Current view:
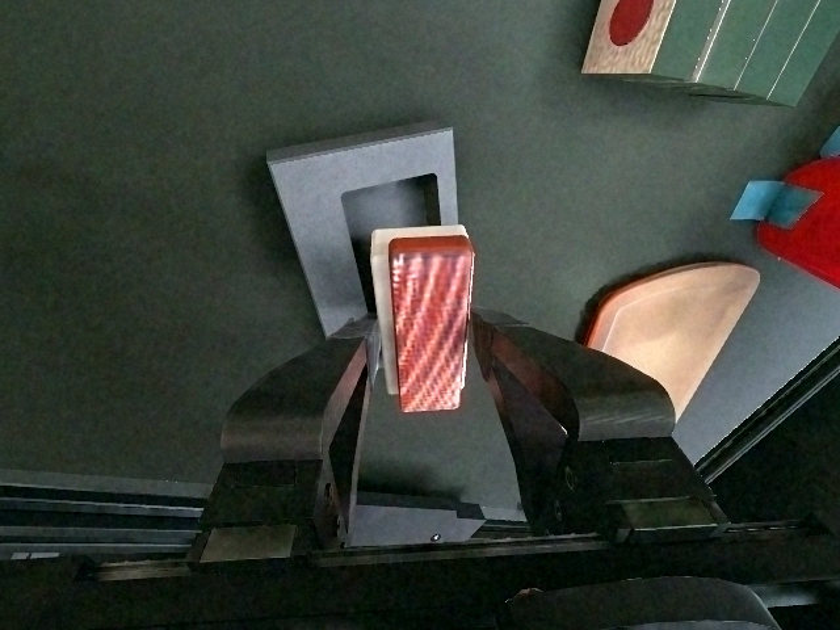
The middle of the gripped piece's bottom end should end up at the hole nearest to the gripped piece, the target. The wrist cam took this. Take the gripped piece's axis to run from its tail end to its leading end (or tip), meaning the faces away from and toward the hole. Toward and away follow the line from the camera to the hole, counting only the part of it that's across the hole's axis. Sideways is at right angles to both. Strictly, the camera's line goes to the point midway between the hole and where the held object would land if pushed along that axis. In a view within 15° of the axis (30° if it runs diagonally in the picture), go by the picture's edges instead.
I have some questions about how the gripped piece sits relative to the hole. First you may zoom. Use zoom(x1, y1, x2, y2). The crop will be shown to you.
zoom(210, 60, 540, 390)
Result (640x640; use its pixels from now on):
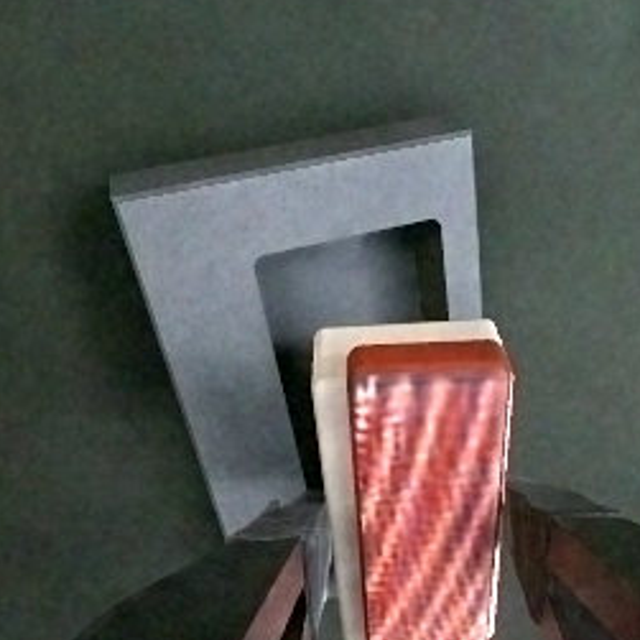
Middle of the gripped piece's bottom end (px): [409, 468]
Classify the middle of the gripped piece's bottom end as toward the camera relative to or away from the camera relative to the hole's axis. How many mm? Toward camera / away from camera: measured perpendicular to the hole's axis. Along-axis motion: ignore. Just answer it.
Away, 12.4 mm
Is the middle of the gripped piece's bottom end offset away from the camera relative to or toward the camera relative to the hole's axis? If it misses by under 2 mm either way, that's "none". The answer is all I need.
Away
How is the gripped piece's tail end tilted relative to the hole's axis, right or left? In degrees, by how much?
Left, 16 degrees
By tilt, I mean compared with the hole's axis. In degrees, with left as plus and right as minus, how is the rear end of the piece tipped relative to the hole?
+16°
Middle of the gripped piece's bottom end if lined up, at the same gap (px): [387, 424]
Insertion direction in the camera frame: [-0.33, -0.52, 0.79]
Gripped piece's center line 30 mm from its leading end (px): [421, 565]
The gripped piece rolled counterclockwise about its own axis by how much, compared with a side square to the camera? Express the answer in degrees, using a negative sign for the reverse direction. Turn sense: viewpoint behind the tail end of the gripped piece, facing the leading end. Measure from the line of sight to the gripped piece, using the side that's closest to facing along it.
-4
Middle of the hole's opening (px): [375, 407]
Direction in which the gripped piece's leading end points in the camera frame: [-0.07, -0.63, 0.77]
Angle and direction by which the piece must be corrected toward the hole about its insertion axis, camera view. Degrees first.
4° counterclockwise
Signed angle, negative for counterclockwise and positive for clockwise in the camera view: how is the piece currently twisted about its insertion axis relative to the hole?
4°
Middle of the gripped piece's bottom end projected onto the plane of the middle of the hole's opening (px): [396, 450]
